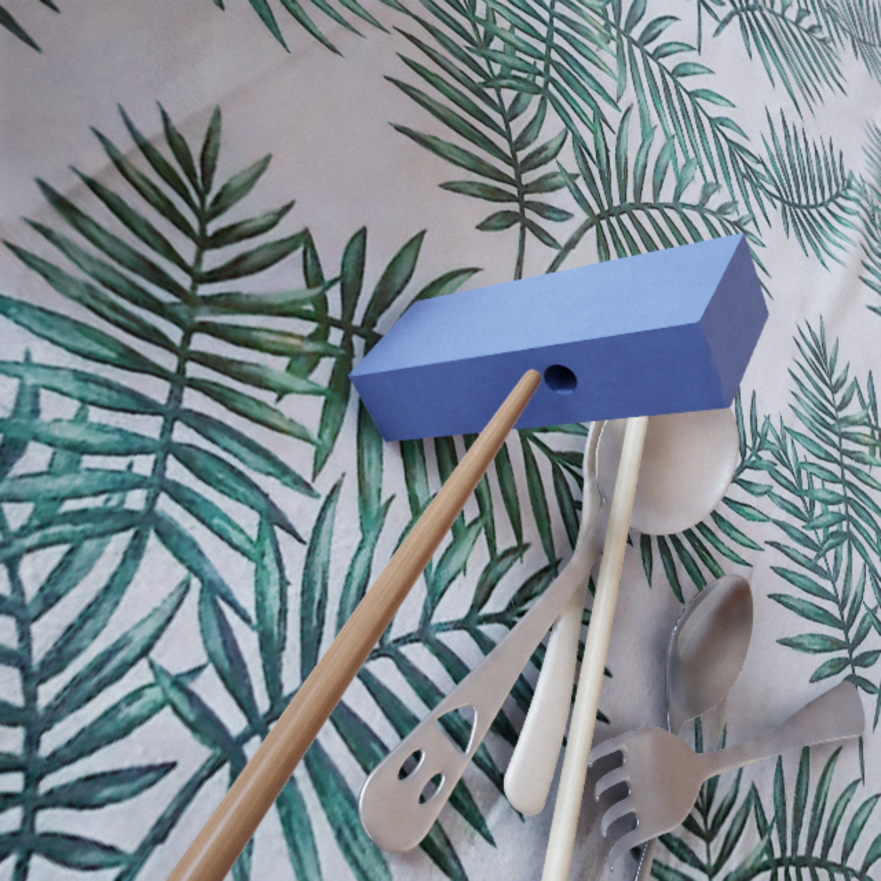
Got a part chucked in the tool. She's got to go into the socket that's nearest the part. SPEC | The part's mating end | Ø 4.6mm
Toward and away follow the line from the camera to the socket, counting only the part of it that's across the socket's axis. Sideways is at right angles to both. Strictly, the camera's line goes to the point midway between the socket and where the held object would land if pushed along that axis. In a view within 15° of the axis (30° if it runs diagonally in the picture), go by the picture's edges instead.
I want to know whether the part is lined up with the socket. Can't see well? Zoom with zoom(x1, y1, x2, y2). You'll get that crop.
zoom(480, 270, 640, 430)
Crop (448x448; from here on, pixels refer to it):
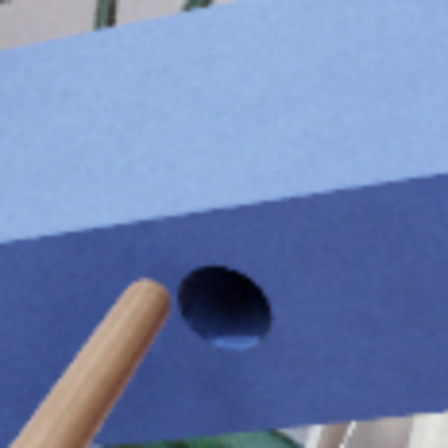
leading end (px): [152, 295]
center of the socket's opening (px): [224, 308]
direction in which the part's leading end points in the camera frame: [0.41, -0.56, 0.72]
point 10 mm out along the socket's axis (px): [173, 386]

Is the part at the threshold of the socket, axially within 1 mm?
no
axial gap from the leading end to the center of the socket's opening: 3.9 mm
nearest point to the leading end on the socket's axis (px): [205, 337]
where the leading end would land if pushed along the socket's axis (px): [172, 266]

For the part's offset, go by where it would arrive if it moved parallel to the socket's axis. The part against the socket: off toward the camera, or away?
toward the camera

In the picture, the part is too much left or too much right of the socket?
Too much left

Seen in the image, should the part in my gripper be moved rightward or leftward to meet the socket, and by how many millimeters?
Rightward, 4.9 mm

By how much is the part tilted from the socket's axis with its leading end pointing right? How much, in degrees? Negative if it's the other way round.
-0.2

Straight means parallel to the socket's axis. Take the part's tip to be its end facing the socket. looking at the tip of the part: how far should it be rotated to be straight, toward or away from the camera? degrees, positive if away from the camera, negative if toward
-4.5°

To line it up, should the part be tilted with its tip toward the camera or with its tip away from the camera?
Tilt it 4.5° with its tip toward the camera.
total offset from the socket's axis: 4.9 mm
